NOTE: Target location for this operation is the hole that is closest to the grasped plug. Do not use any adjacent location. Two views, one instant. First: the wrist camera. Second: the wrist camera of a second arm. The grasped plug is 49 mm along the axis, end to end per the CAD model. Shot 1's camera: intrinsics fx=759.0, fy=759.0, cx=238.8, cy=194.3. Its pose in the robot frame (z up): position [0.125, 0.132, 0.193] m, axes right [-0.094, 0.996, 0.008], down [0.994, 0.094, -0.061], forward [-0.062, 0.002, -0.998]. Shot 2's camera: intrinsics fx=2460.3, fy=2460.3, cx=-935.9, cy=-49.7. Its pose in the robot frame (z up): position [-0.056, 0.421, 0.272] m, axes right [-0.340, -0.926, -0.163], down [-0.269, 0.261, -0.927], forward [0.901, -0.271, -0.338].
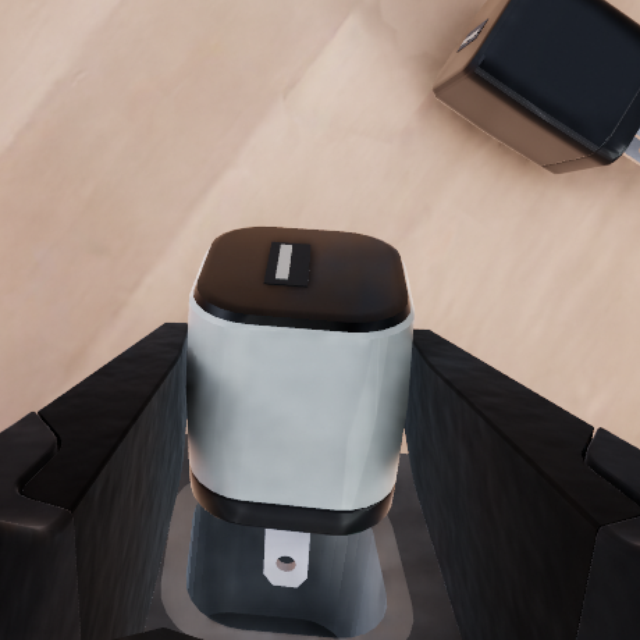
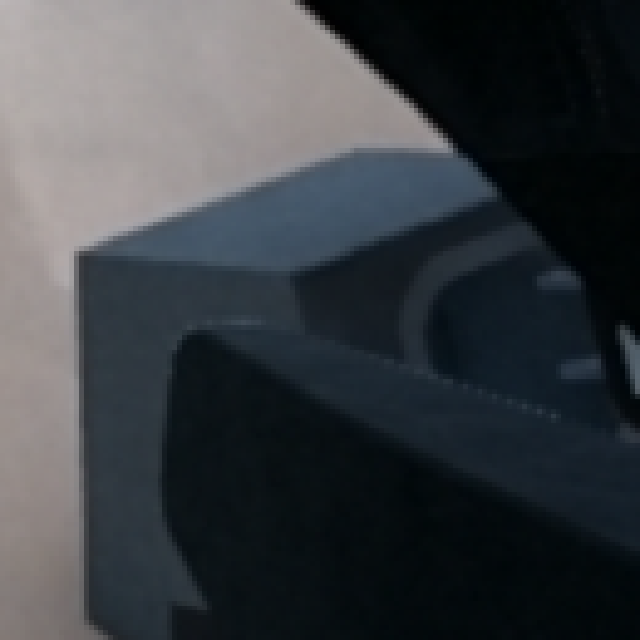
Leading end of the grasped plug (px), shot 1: [287, 549]
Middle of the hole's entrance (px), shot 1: [284, 552]
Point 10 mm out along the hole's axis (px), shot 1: [291, 502]
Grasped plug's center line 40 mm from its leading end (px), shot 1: [300, 324]
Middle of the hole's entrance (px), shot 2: [526, 369]
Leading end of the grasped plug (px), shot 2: [558, 323]
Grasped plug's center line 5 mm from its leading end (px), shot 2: [589, 323]
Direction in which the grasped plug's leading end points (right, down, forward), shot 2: [-0.31, 0.14, 0.94]
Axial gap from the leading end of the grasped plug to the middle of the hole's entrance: 7.1 mm
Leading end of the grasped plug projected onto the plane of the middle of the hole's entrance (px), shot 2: [516, 319]
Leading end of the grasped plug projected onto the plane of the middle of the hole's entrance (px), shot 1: [282, 586]
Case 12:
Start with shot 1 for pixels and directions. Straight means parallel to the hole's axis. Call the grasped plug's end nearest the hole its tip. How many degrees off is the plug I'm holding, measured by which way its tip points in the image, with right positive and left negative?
3°
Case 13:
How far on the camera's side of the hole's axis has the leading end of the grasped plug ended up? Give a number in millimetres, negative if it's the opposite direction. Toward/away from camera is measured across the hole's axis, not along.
7.4
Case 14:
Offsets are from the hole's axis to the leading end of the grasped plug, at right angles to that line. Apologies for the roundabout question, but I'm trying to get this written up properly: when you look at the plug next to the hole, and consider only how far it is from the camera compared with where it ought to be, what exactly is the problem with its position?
It's too close to the camera
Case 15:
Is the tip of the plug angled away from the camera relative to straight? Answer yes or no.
yes
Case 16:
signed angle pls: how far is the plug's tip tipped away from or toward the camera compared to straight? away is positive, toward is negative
+5°
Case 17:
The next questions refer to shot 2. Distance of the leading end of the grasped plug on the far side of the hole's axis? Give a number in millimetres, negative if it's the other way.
-2.4
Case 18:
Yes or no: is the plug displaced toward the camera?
Yes
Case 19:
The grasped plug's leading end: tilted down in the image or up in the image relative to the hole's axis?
Down
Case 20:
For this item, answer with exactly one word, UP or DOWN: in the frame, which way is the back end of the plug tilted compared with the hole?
UP
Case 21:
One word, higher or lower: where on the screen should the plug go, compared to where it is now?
lower
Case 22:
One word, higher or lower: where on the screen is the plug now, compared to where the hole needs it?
higher
